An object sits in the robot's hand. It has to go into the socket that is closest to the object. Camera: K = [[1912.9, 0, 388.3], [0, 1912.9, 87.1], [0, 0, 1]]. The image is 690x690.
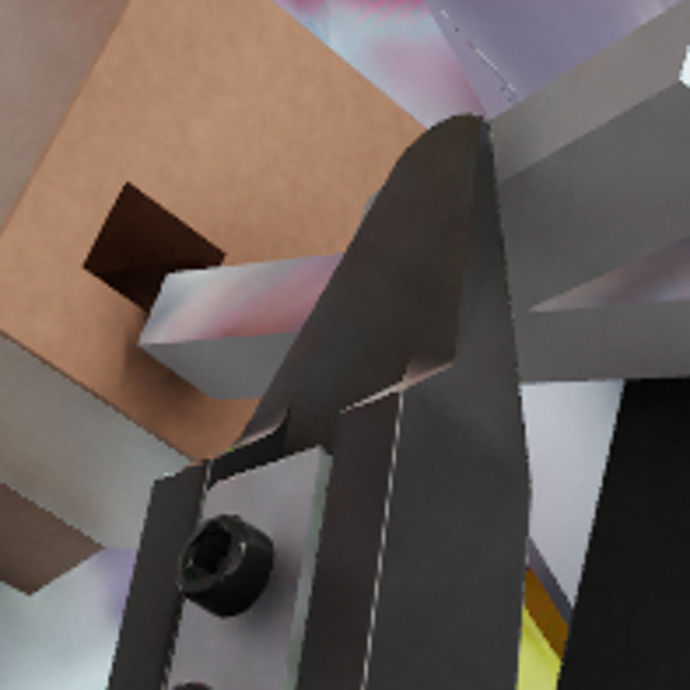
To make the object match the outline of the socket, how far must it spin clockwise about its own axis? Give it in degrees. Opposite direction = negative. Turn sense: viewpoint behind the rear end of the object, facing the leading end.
1
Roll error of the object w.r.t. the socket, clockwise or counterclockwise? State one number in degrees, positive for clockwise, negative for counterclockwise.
-1
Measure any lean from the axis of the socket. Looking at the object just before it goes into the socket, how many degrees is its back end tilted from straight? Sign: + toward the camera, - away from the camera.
-8°
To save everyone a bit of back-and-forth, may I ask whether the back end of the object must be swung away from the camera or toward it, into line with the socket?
Toward
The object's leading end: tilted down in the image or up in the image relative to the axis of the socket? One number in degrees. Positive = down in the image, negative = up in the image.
-1
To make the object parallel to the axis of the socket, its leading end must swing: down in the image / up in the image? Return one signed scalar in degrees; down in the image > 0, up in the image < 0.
1
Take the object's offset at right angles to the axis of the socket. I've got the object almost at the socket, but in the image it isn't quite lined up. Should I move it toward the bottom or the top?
top
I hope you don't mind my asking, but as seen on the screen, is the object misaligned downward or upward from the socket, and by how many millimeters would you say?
Downward, 8.0 mm
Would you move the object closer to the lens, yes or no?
Yes
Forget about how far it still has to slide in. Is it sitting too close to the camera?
No
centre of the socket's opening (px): (156, 260)
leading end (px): (189, 337)
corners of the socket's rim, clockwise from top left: (126, 180), (226, 254), (185, 339), (81, 266)
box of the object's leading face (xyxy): [136, 273, 240, 400]
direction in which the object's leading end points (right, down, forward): [-0.73, 0.13, 0.67]
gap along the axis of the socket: 2.8 mm
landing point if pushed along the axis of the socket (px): (174, 338)
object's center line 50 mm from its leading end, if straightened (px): (536, 306)
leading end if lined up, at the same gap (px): (171, 258)
